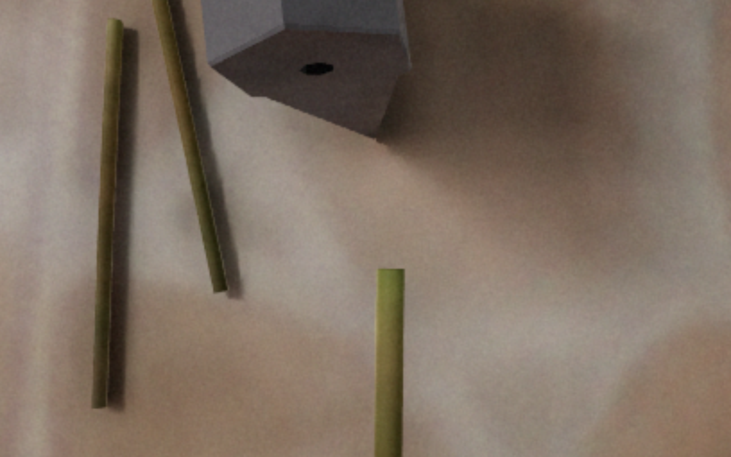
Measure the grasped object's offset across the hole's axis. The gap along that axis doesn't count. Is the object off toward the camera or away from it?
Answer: toward

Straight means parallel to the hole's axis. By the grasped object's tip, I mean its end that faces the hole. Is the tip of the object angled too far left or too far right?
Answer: Too far right

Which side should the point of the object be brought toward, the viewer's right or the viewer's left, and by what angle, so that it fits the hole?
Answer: The viewer's left, 8°

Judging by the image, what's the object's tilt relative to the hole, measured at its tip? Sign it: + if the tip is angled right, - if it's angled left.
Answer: 8°

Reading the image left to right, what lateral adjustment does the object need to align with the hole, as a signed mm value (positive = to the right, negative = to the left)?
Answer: -6.8 mm
